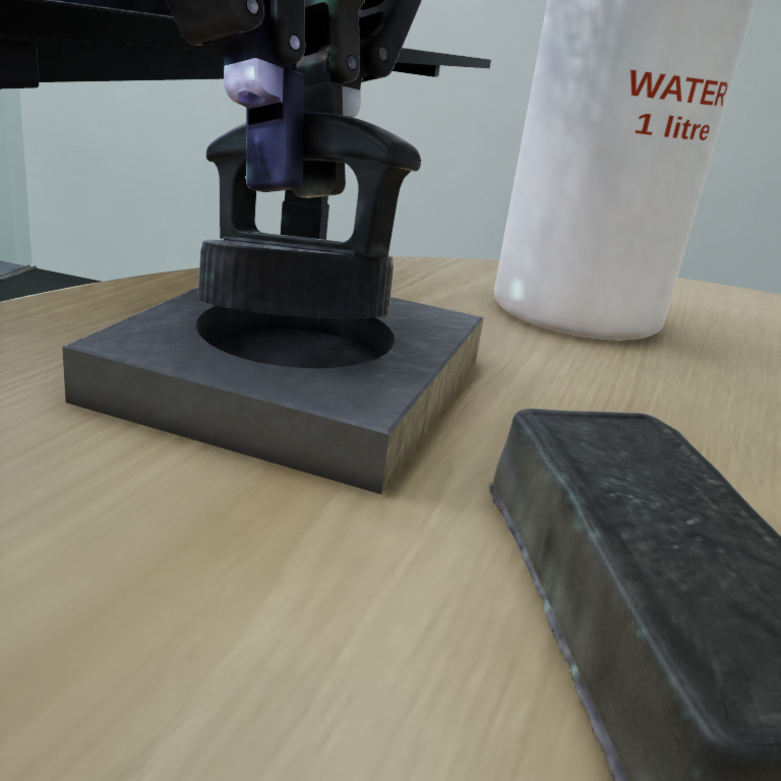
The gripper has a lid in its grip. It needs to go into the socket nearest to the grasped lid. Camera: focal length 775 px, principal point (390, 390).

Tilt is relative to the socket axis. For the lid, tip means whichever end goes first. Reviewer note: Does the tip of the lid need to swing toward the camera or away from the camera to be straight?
The tip needs to swing 13° away from the camera.
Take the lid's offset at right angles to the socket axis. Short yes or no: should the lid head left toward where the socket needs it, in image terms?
No
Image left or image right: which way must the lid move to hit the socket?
Image right
